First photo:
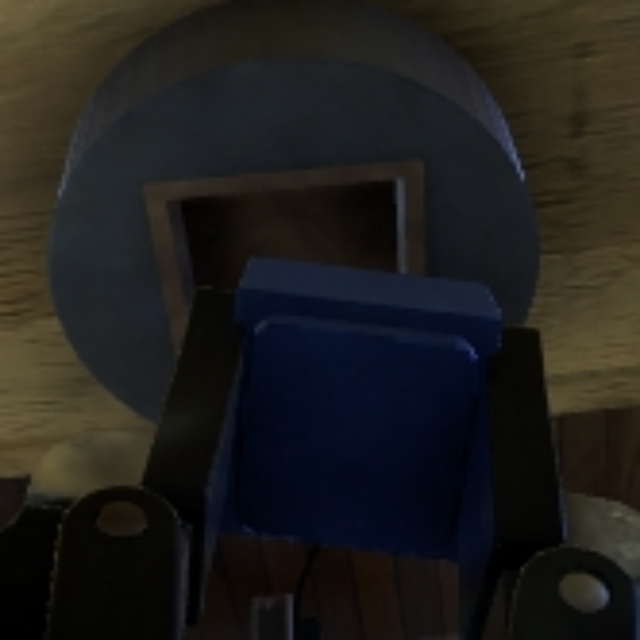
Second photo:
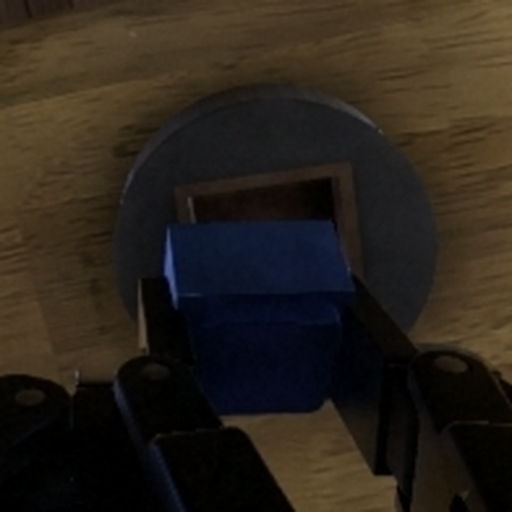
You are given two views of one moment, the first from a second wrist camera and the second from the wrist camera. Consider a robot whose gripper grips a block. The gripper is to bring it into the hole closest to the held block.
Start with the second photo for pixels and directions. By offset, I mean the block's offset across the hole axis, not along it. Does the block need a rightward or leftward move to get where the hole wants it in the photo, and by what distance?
Rightward, 7 mm

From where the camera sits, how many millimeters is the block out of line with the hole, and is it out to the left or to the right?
7 mm, to the left

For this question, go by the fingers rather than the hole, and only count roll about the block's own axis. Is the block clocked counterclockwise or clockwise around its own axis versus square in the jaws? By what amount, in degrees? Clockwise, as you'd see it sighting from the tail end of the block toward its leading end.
counterclockwise, 1 degree

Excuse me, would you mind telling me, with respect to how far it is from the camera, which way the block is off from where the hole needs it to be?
Too near the camera

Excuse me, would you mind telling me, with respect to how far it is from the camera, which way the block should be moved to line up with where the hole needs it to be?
Farther from the camera

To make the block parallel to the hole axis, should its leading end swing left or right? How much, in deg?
right, 2 degrees

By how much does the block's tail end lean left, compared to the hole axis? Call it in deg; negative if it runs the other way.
-2

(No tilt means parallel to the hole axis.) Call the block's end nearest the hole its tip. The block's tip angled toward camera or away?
toward

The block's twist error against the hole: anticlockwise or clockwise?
The twist error is clockwise.

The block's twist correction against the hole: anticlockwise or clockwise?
The twist correction is anticlockwise.

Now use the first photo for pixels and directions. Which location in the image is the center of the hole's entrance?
(294, 284)

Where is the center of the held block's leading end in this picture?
(354, 382)

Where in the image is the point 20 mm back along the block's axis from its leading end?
(353, 431)

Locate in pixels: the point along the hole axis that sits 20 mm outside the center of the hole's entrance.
(298, 373)

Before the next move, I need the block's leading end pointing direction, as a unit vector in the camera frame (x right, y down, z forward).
[0.07, -0.25, 0.96]

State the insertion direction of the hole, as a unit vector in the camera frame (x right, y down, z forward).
[-0.01, -0.62, 0.78]

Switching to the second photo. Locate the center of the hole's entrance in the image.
(272, 256)

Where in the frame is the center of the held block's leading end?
(241, 278)

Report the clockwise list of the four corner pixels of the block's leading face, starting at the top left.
(167, 222), (331, 219), (308, 328), (161, 332)

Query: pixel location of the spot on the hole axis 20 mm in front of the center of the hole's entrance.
(281, 290)

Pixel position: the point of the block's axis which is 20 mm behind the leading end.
(258, 355)

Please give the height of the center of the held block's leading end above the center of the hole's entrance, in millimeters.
19 mm

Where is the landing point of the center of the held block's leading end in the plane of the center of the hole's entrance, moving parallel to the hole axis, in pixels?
(237, 246)

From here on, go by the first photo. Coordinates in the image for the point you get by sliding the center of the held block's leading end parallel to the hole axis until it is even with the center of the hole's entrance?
(345, 298)
